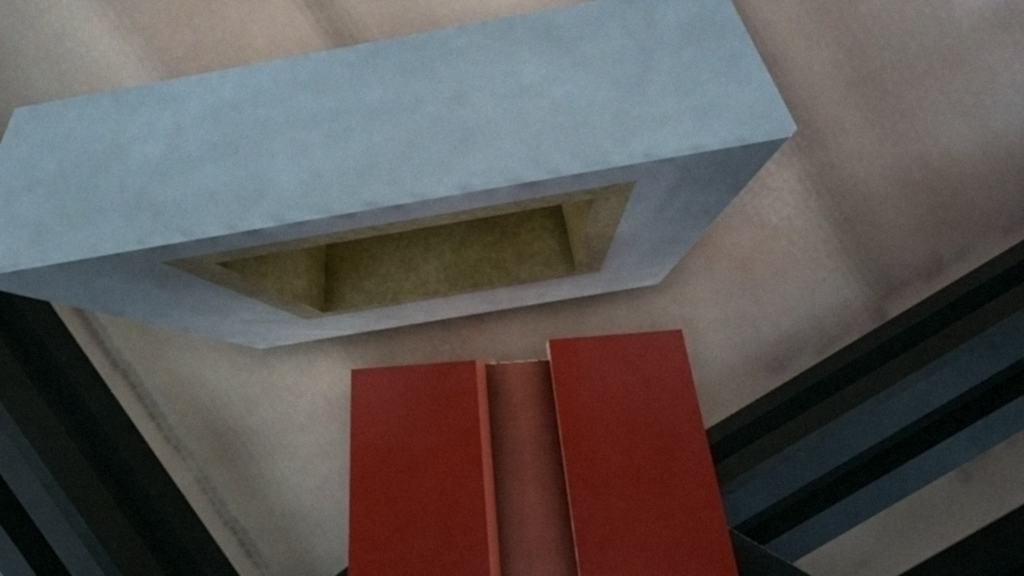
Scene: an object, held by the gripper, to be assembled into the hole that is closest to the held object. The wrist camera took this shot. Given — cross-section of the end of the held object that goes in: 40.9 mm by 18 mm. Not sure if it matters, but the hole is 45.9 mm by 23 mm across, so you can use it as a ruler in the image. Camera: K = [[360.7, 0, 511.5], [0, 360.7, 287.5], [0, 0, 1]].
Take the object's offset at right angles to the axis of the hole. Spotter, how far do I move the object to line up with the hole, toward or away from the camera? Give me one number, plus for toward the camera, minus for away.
+1.5 mm

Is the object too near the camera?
No

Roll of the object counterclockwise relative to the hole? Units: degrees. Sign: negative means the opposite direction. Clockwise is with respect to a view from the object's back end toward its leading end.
+1

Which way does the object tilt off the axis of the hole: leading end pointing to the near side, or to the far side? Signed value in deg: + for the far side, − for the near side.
-9

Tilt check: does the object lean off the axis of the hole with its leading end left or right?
right

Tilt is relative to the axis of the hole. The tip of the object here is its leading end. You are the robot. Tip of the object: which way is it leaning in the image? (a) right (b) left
a

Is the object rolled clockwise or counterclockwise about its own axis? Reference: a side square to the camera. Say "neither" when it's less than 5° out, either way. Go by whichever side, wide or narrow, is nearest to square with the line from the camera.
neither

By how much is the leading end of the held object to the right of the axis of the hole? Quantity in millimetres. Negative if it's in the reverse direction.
+11.3

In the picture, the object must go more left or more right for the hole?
More left
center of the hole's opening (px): (429, 268)
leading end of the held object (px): (516, 345)
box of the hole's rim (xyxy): [214, 198, 593, 313]
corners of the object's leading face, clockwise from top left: (350, 360), (681, 325), (639, 334), (405, 359)
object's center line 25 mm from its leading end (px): (536, 538)
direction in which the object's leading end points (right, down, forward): [-0.10, -0.98, 0.19]
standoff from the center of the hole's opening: 12.8 mm
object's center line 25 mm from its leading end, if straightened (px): (547, 549)
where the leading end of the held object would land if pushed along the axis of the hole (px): (504, 264)
